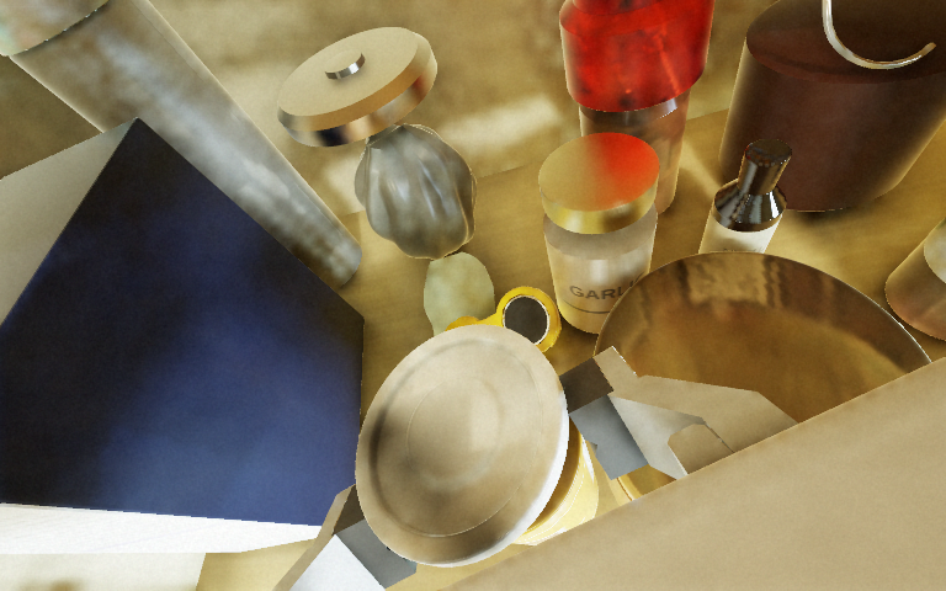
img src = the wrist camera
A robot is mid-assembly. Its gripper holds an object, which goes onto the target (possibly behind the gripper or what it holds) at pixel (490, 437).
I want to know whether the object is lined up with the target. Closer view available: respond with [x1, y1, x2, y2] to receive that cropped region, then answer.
[210, 131, 670, 591]
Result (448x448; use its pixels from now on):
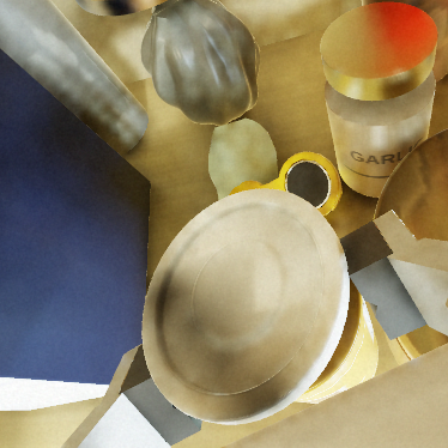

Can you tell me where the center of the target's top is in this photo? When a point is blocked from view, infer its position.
(273, 298)

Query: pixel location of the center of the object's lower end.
(242, 291)

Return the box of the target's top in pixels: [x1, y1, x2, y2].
[194, 220, 360, 398]

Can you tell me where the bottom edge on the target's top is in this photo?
(275, 400)

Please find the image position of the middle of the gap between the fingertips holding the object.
(268, 301)

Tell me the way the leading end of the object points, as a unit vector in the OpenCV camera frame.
[0.47, 0.58, 0.67]

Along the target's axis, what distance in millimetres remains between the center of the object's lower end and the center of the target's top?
25.4 mm

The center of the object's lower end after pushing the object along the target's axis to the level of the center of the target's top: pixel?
(272, 314)

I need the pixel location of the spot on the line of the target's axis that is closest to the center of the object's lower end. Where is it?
(244, 272)

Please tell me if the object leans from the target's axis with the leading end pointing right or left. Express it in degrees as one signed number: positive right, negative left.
+11

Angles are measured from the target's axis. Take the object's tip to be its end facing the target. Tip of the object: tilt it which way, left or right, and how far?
11° to the left

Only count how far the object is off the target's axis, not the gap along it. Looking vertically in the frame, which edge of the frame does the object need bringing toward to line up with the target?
The top edge

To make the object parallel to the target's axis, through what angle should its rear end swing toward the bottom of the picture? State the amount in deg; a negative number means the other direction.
+7
